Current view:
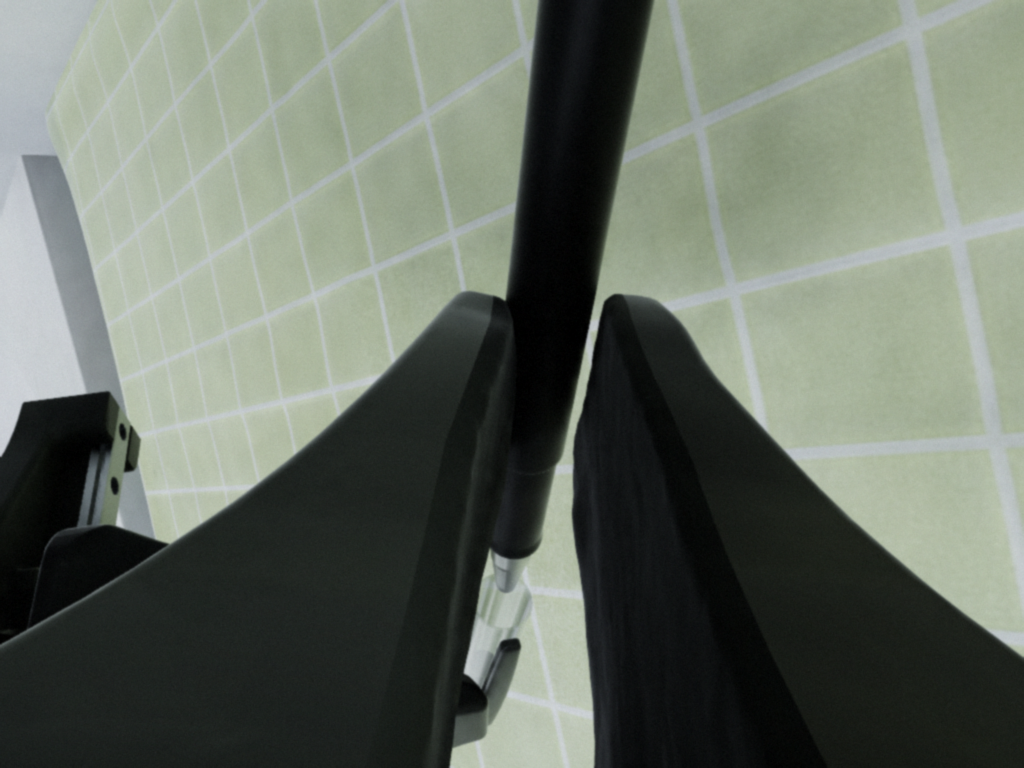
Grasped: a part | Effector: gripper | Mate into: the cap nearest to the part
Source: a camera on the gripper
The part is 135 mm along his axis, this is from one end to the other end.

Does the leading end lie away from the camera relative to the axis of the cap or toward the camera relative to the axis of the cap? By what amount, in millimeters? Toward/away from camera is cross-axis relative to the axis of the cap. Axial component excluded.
Away, 2 mm

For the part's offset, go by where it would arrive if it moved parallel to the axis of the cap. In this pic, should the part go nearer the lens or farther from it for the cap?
Nearer

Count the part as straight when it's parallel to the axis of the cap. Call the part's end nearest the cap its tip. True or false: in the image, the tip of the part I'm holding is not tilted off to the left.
True

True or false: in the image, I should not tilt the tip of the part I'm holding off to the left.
False

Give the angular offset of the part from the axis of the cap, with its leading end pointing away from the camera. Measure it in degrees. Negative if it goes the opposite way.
-1

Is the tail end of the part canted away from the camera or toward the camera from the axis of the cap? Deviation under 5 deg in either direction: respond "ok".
ok
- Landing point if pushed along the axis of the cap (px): (504, 588)
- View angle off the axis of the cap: 25 deg
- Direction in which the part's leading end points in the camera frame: [-0.08, 0.67, 0.73]
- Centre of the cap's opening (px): (502, 600)
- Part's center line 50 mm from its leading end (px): (538, 373)
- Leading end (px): (505, 584)
